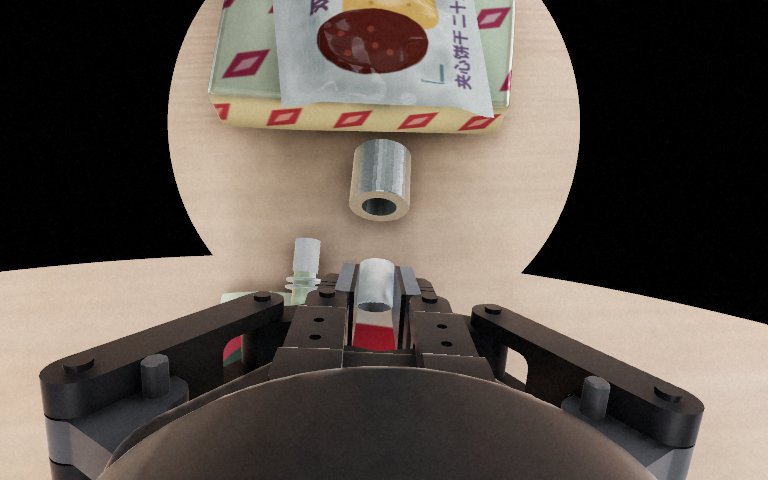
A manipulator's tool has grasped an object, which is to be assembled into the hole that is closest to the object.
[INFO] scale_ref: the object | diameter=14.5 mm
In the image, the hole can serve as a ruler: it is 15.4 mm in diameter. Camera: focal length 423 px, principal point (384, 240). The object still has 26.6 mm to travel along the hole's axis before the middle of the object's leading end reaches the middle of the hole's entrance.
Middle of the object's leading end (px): (376, 264)
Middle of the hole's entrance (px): (379, 207)
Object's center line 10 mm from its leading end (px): (375, 287)
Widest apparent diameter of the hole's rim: 35 px
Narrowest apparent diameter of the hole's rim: 18 px
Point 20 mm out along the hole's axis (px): (376, 248)
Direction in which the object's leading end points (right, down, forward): [0.05, -0.89, 0.45]
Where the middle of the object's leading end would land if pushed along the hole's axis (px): (380, 209)
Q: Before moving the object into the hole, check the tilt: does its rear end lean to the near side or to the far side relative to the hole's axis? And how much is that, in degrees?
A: Near side, 1°
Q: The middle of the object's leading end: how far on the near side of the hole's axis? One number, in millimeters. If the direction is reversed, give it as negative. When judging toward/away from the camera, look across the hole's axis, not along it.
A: -2
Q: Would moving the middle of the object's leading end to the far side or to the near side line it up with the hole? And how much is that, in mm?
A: Near side, 2 mm
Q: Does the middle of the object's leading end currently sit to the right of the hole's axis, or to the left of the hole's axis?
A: Right
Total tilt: 1°
